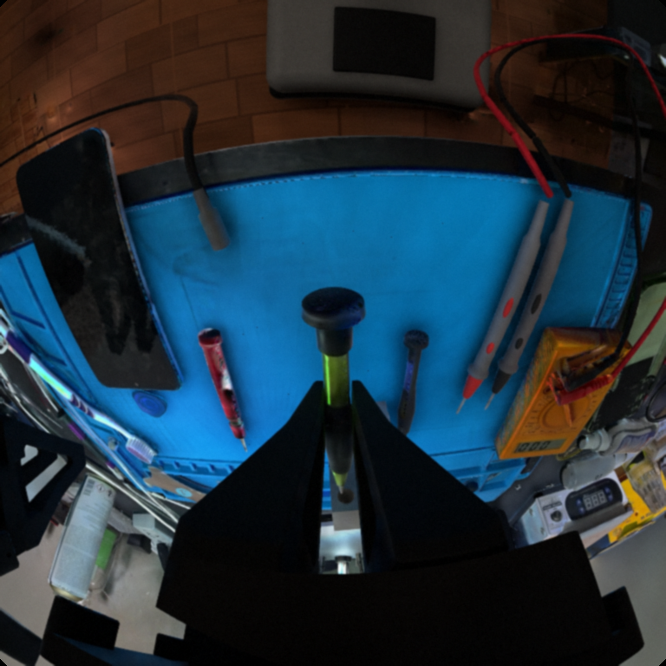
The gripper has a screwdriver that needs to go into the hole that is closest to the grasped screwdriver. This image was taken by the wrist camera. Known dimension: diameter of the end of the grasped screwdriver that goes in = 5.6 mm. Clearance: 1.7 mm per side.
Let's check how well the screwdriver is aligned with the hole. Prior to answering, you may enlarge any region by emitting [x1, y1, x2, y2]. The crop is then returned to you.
[300, 440, 400, 540]
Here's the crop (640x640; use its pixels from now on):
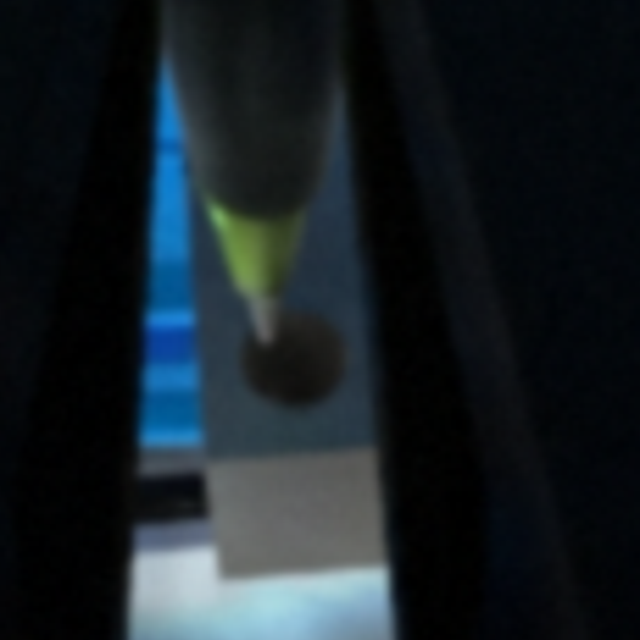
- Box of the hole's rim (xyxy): [239, 310, 348, 406]
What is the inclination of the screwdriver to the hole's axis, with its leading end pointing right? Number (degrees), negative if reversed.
0
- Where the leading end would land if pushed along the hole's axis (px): [268, 354]
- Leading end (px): [267, 338]
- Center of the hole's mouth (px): [293, 358]
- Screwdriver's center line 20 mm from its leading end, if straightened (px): [260, 221]
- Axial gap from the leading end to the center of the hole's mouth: 3 mm
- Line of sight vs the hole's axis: 25 deg
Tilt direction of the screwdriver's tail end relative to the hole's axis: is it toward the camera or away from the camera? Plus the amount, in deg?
1 deg away
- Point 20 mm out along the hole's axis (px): [290, 246]
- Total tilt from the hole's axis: 1 deg
